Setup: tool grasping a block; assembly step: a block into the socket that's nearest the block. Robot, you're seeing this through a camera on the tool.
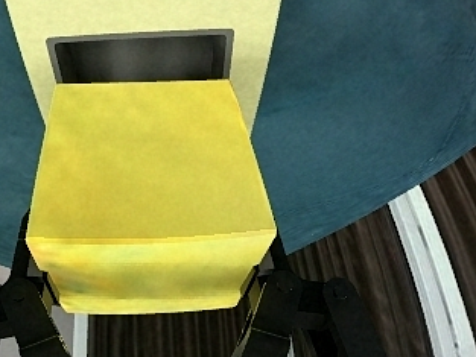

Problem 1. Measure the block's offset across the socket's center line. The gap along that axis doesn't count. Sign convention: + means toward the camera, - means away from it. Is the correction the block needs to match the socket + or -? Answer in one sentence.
The correction is +.
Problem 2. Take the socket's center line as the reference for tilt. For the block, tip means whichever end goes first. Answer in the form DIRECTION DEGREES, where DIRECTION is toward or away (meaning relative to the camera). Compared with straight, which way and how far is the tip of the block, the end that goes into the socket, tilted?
away 4
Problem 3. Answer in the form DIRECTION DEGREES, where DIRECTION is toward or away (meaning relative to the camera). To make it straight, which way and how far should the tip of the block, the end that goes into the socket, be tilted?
toward 4
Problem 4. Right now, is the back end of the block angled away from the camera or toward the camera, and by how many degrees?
Toward the camera, 4 degrees
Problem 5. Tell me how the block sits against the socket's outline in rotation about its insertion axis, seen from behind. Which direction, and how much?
Clockwise, 2 degrees
